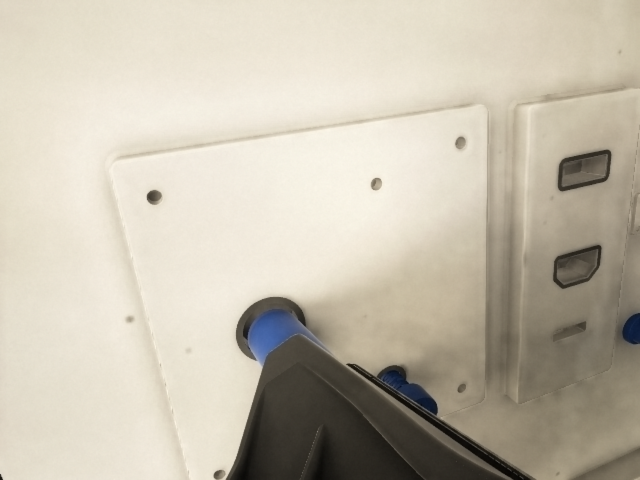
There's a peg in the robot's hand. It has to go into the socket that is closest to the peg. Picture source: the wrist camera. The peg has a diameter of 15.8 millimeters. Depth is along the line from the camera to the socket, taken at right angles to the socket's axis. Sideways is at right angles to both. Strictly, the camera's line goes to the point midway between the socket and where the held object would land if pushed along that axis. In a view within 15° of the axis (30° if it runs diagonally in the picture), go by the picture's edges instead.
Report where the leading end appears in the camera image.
x=273, y=334

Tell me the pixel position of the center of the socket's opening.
x=271, y=330

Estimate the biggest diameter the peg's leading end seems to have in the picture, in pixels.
55 px

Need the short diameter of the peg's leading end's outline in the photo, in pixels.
47 px

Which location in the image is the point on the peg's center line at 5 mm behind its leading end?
x=279, y=340

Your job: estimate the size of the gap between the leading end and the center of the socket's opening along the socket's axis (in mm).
2 mm

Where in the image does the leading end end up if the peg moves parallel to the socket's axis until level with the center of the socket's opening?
x=271, y=330

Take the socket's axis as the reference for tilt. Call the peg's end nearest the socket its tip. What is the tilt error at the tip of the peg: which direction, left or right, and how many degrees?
Left, 5°

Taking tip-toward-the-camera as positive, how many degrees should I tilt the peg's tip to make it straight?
3 degrees

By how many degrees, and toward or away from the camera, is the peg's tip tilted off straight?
3 degrees, away from the camera.

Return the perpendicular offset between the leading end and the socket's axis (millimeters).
0 mm
